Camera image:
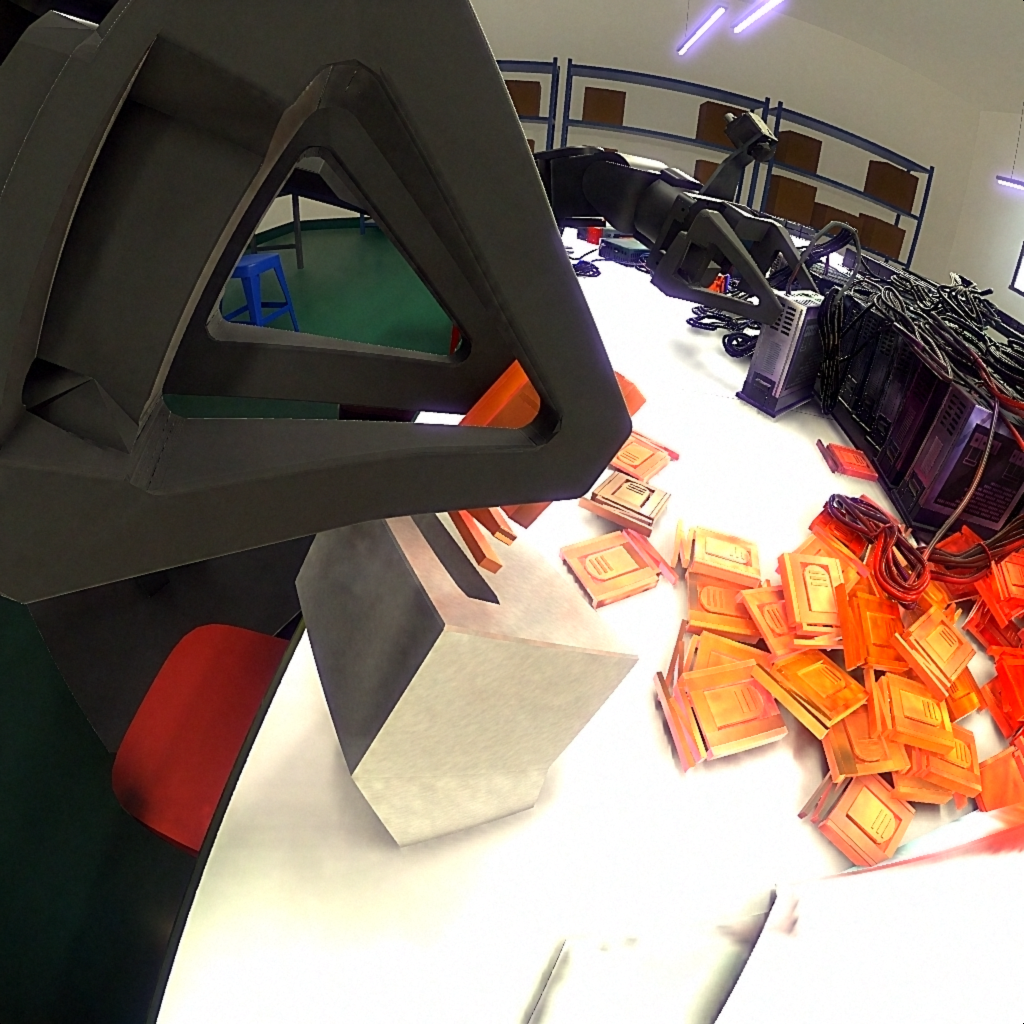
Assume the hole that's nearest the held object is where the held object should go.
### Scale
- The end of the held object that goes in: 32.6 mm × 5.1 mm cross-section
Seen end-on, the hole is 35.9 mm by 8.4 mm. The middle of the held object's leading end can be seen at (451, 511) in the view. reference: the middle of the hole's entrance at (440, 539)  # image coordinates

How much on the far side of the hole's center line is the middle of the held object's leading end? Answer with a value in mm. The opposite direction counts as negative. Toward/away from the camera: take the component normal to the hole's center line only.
1.5

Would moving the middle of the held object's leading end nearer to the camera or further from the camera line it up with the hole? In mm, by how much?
nearer, 1.5 mm

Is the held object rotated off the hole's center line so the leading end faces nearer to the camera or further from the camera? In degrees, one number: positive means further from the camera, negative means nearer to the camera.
-0.9

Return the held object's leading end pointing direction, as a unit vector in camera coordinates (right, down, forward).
[-0.67, 0.72, 0.17]

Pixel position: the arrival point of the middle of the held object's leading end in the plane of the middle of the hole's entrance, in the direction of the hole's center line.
(437, 535)
